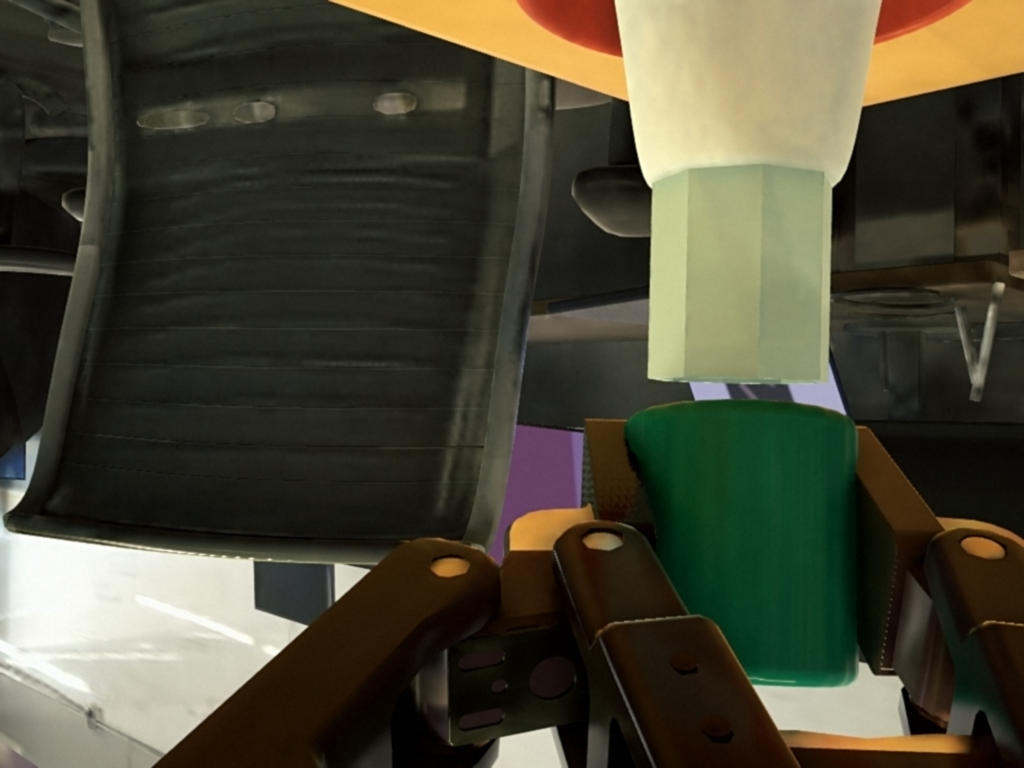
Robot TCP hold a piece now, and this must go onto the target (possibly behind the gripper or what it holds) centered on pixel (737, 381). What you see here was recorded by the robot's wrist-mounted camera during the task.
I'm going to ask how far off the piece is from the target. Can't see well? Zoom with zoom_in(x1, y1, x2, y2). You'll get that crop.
zoom_in(584, 310, 1024, 750)
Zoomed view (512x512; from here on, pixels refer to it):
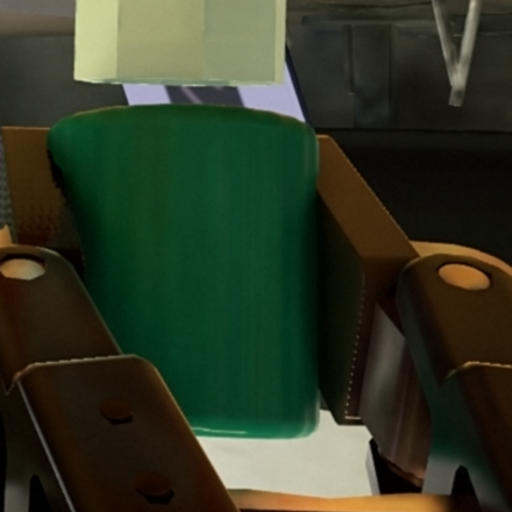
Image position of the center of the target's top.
(178, 82)
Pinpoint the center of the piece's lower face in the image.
(179, 128)
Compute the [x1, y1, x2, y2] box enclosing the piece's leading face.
[47, 99, 317, 151]
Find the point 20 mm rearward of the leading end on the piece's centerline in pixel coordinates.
(179, 282)
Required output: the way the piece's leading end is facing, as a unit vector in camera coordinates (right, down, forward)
[0.05, -0.97, 0.22]
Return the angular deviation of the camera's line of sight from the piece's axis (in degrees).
79
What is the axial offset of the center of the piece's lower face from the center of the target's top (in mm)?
6
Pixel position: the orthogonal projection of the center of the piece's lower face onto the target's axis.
(178, 128)
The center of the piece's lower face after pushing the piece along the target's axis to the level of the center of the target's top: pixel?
(180, 80)
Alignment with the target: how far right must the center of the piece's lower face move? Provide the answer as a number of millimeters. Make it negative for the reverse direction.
0
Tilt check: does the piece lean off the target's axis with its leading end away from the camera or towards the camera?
Away
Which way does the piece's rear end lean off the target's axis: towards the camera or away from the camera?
Towards
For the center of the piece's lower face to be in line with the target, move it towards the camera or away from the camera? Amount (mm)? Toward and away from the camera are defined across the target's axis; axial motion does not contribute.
Hard to tell from this view: probably between 7 mm away and 27 mm away. I'd look again from closer, or from another side.
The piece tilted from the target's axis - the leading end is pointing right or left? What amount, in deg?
1° left
